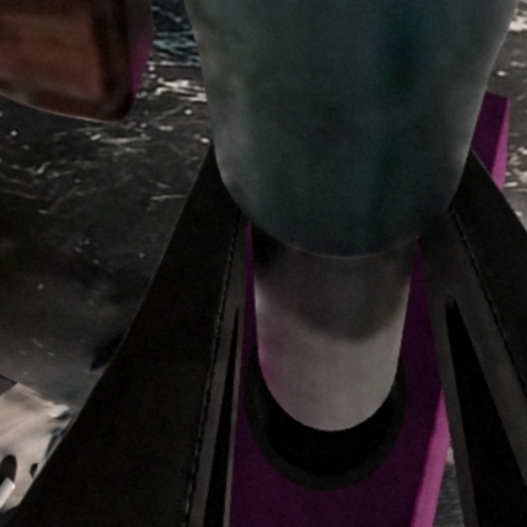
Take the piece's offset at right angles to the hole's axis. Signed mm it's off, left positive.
-1.6 mm

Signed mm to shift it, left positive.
1.6 mm

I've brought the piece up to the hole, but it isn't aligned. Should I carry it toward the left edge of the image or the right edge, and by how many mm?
The left edge, 1.6 mm

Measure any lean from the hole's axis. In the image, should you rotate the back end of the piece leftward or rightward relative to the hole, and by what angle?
Leftward, 6°

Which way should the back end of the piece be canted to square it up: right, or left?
It should be canted left.

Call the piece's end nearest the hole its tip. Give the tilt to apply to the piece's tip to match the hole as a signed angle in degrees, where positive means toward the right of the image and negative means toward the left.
+6°

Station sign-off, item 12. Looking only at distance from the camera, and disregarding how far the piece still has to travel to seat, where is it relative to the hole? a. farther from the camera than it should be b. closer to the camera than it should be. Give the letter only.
b

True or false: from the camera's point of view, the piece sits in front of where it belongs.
True

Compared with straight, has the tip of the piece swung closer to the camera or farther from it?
farther
